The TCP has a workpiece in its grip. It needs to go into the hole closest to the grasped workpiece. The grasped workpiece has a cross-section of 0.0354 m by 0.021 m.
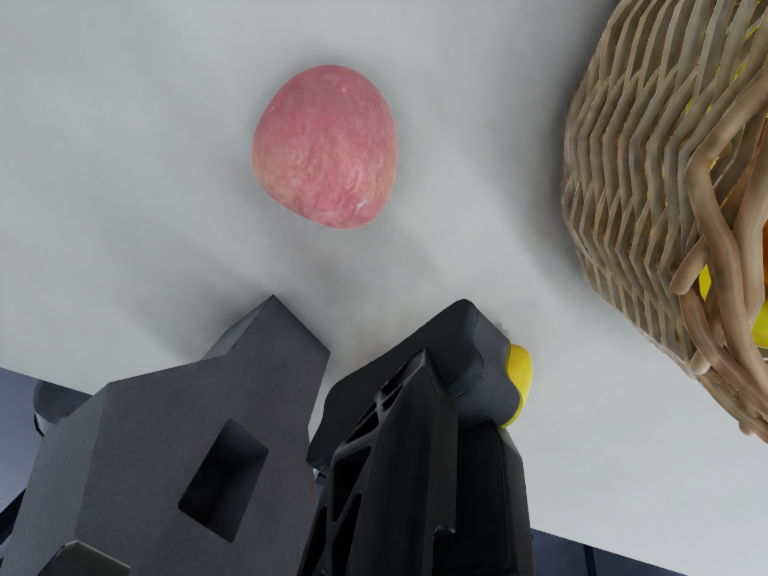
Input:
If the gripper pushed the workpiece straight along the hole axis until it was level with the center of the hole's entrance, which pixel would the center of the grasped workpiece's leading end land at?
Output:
[273, 472]

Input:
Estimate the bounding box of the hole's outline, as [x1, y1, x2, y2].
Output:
[175, 415, 270, 545]

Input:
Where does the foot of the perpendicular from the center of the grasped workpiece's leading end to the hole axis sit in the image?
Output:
[296, 434]

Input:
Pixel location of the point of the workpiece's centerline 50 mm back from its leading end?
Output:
[440, 378]

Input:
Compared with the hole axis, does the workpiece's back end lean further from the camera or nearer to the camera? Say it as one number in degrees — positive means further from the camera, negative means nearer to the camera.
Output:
-11

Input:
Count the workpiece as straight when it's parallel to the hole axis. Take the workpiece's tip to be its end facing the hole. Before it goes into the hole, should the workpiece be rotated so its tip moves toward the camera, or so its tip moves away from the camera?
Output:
It should be rotated so its tip moves toward the camera.

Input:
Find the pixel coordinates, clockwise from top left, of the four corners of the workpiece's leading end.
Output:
[326, 391], [363, 419], [346, 491], [301, 460]

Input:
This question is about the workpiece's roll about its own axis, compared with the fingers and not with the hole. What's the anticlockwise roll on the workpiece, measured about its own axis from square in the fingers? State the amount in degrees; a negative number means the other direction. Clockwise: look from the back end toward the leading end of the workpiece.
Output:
0

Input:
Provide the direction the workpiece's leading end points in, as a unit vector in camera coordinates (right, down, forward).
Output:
[-0.69, 0.55, 0.47]

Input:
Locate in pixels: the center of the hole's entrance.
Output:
[229, 473]

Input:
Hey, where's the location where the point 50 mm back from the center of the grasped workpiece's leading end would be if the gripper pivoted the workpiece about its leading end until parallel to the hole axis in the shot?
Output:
[451, 373]

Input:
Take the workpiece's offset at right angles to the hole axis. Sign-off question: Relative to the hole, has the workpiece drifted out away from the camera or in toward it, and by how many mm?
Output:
Out away from the camera, 18.3 mm

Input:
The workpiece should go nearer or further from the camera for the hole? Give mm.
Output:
Nearer, 18.3 mm.

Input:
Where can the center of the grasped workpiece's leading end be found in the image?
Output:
[335, 437]

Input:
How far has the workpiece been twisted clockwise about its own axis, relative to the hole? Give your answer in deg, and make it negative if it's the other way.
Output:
-1

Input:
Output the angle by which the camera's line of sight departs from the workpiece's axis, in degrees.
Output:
44°

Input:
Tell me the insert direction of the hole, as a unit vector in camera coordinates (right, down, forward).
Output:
[-0.78, 0.54, 0.31]

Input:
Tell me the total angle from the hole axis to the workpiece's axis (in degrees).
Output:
11°
